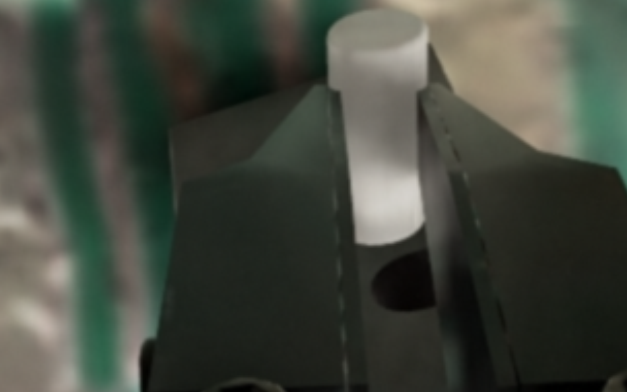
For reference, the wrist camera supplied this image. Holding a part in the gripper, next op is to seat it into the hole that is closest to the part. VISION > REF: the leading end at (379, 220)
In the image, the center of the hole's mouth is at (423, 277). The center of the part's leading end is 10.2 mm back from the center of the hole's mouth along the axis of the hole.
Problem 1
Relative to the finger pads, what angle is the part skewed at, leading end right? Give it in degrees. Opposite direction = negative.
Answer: 3

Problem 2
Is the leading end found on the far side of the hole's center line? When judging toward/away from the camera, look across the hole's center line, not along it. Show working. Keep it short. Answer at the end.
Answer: Leading end at (379, 220), hole at (423, 277)
Gap along the axis ≈ 10.2 mm
Pushed straight in, it lands at (404, 298)
Its miss has a component of 14.0 px to the near side
Scale that way ≈ 5.99 px/mm
Offset = 14.0 / 5.99 = 2.3 mm
Answer: no

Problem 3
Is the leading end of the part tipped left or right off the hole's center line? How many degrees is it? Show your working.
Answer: Leading end at (379, 220)
20 mm back along its center line: (366, 48)
If it were straight, that would be at (325, 54)
The difference has a component of 40.9 px right
At about 10.51 px/mm, that's 40.9 / 10.51 = 3.9 mm
Its tail end leans asin(3.9 / 20) = 11° that way, so its leading end points left
Answer: 11° left

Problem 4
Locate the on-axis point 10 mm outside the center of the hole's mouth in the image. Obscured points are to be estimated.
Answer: (399, 202)

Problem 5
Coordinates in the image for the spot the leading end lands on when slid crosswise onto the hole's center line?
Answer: (398, 200)
